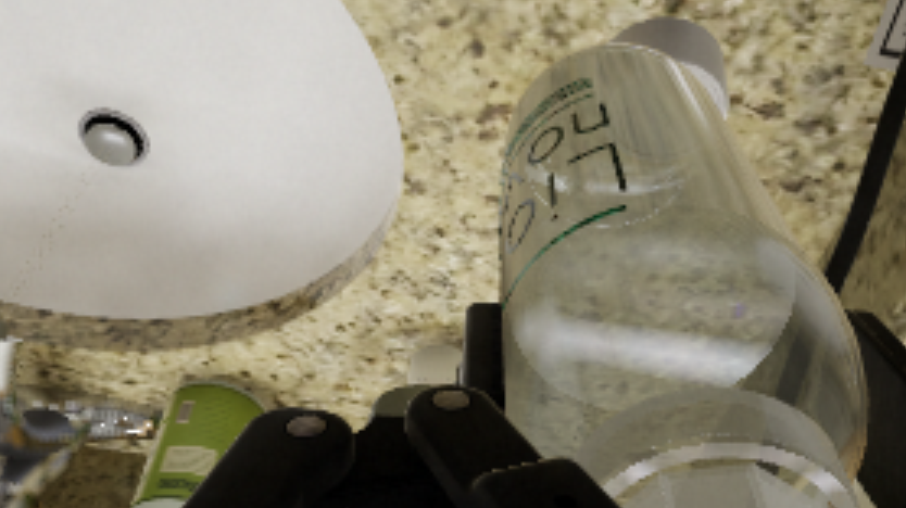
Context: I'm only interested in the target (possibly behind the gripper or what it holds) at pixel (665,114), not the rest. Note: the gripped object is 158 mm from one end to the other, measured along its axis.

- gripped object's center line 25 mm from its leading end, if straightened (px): [614, 201]
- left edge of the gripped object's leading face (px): [509, 161]
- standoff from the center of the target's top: 7 mm
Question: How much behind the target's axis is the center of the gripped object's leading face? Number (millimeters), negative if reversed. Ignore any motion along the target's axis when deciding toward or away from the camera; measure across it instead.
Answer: 0
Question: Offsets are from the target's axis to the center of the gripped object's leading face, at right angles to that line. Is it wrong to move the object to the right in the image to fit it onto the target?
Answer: No
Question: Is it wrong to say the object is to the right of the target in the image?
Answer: Yes
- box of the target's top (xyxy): [604, 61, 727, 162]
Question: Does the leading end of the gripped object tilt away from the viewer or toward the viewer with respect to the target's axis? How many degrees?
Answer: 13° away
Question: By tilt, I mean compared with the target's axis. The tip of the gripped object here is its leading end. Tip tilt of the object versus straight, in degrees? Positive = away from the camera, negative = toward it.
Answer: +13°
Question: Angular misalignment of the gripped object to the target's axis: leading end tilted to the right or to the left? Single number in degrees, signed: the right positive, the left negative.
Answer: -4
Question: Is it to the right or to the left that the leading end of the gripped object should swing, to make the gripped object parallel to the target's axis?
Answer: right
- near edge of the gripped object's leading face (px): [591, 44]
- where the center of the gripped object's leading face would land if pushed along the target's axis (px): [607, 125]
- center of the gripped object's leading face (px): [608, 141]
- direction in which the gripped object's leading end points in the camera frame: [0.05, -0.53, 0.85]
